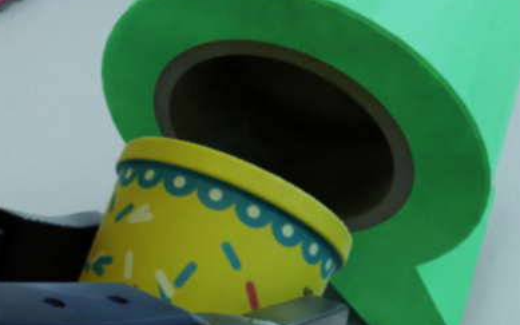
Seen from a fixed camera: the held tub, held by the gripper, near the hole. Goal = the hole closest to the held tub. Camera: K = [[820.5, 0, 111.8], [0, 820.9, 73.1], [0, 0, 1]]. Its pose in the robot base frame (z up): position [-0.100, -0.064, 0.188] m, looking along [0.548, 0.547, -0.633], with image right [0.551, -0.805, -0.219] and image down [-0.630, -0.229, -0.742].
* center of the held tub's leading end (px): (233, 196)
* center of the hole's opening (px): (274, 143)
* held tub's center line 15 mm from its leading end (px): (203, 267)
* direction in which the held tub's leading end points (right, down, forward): [0.43, -0.84, 0.34]
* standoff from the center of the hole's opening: 16.9 mm
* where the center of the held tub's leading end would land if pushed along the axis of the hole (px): (265, 136)

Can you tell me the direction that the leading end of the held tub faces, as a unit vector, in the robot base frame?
[0.95, 0.03, 0.31]

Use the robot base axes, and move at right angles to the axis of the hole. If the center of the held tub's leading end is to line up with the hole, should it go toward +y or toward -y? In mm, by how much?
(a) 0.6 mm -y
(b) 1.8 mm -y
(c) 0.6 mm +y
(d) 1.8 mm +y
b

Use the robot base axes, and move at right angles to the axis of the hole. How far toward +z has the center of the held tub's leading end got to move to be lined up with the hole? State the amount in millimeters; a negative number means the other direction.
-1.7

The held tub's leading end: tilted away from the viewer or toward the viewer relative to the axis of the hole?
toward

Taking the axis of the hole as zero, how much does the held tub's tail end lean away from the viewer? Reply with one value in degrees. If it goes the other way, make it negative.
18

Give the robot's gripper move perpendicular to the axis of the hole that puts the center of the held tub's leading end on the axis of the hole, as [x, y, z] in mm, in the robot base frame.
[0.2, -1.8, -1.7]

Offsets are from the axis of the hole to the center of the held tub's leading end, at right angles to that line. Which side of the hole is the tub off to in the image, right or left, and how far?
Left, 2.4 mm

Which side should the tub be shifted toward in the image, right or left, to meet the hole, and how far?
Right, 2.4 mm
